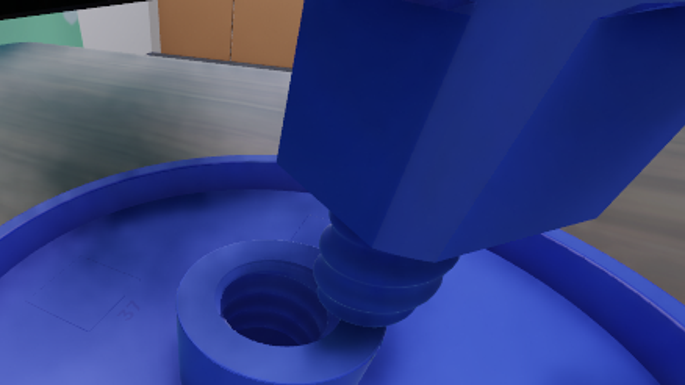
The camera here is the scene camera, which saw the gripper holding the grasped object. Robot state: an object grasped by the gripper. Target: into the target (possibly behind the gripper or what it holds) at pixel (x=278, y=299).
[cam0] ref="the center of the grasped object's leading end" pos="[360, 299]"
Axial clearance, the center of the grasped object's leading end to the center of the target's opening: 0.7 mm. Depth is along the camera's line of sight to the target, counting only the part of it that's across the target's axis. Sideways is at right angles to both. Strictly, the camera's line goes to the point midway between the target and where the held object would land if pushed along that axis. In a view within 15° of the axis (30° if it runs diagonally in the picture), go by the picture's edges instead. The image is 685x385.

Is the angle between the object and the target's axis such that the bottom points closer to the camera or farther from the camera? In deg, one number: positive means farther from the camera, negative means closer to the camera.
0

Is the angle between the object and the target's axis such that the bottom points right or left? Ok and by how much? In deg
1 deg left
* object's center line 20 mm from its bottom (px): [402, 213]
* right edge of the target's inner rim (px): [342, 316]
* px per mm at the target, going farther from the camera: 3.3
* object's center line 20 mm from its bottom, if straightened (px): [400, 212]
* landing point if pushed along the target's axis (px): [359, 302]
